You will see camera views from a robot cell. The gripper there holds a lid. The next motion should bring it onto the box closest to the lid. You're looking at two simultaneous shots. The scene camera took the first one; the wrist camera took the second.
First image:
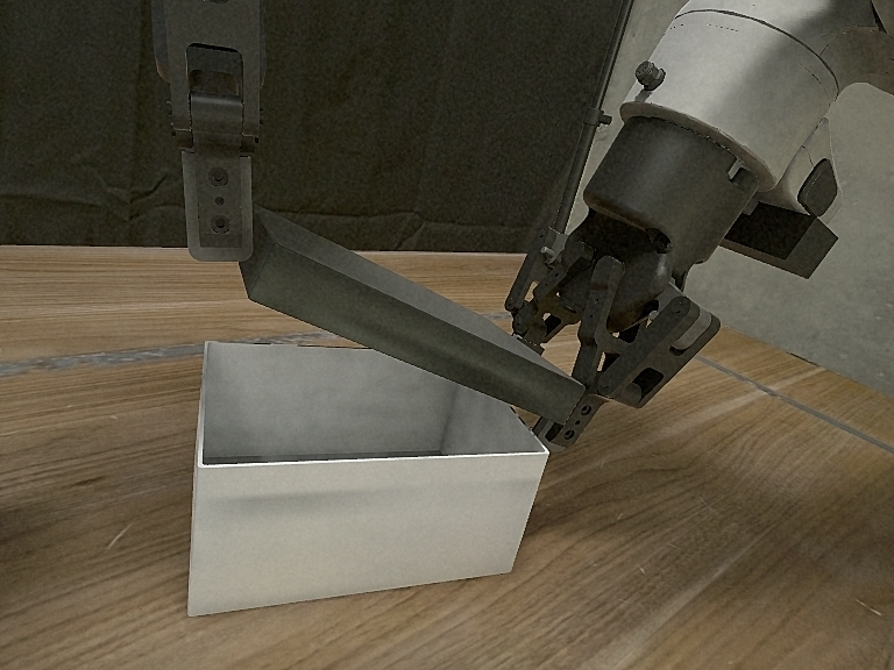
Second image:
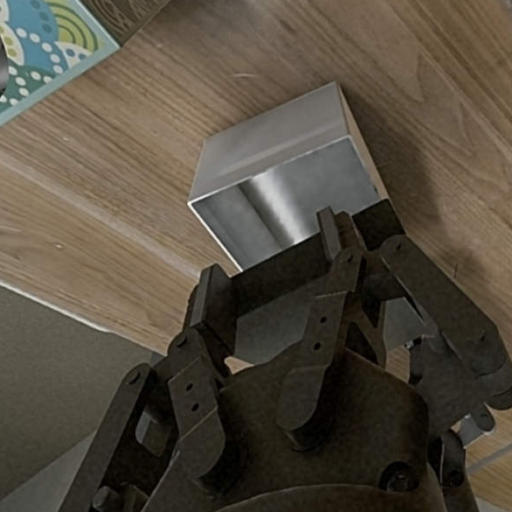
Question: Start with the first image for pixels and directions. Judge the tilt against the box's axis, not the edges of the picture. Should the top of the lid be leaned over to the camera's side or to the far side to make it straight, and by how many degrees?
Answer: To the camera's side, 12 degrees.

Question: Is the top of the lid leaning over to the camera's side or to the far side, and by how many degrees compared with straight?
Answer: To the far side, 12 degrees.

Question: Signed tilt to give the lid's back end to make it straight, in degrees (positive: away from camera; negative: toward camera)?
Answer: -12°

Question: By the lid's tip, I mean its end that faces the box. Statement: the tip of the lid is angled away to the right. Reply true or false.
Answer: false

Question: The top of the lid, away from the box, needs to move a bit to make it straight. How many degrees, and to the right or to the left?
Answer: 16° to the left

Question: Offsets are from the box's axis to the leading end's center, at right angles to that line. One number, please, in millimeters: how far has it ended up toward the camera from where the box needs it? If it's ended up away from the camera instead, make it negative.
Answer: -8.3 mm

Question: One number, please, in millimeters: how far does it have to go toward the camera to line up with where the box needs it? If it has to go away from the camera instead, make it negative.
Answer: +8.3 mm

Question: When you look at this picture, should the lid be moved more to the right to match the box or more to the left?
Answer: left

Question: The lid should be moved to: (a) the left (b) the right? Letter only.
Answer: a

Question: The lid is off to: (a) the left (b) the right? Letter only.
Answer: b
